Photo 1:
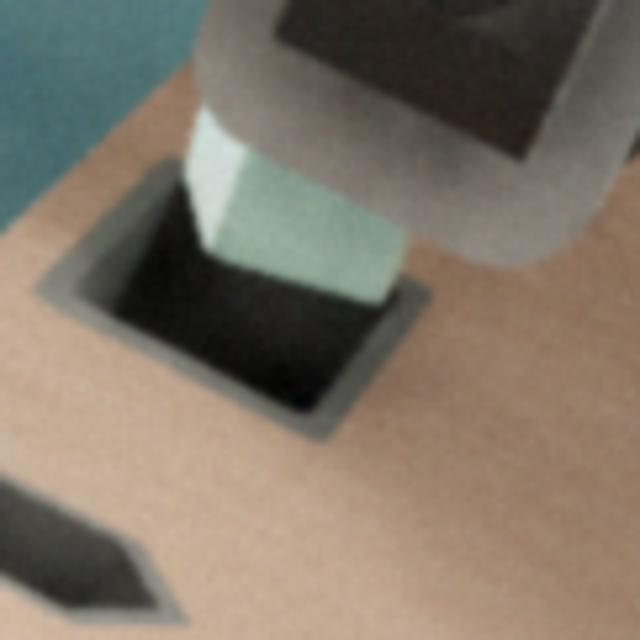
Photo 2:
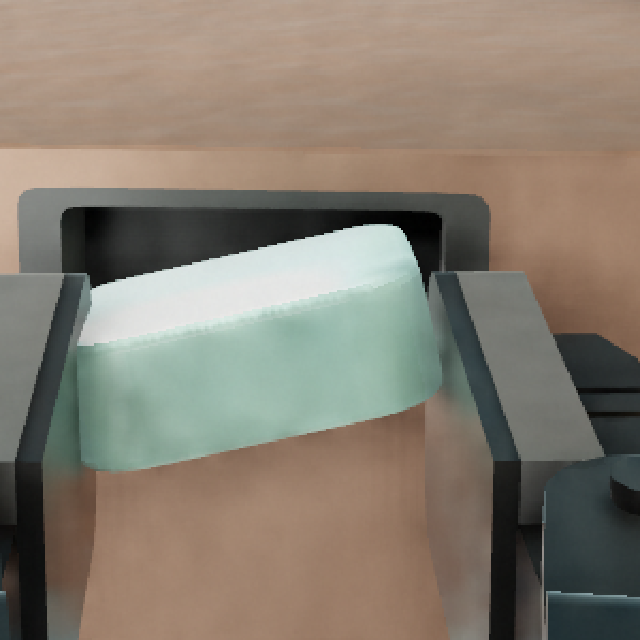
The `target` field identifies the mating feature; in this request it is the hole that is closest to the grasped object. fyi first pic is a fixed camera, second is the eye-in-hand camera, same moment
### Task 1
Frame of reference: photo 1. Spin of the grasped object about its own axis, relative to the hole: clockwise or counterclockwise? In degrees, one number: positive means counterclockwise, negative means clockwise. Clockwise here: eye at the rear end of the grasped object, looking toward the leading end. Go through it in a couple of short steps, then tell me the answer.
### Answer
Across its leading end, its midline runs from (194, 210) to (368, 258)
Matched to the hole, that would run from (195, 206) to (367, 262)
So it's rolled about 13° counterclockwise
Answer: 13
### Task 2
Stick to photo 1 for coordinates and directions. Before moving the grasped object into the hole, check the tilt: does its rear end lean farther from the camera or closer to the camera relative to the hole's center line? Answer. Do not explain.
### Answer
Farther
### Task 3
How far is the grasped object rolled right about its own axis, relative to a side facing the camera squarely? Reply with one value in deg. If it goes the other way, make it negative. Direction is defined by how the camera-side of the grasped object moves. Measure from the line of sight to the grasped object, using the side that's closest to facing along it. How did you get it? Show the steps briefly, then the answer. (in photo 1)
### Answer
Across its leading end, its midline runs from (194, 210) to (368, 258)
Square to the camera, that would run from (194, 207) to (368, 261)
So it's rolled about 7° right
Answer: 7
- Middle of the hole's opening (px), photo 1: (241, 291)
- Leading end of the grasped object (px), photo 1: (281, 234)
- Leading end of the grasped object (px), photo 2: (247, 313)
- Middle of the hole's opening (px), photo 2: (251, 290)
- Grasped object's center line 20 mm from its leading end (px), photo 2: (246, 369)
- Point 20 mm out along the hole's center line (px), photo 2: (233, 385)
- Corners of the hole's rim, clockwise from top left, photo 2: (59, 205), (445, 211), (442, 374), (64, 365)
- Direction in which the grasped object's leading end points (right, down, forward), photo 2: [0.03, -0.11, 0.99]
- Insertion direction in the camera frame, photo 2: [0.10, -0.27, 0.96]
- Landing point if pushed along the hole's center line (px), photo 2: (250, 296)
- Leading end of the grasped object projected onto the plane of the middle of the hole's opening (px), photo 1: (250, 296)
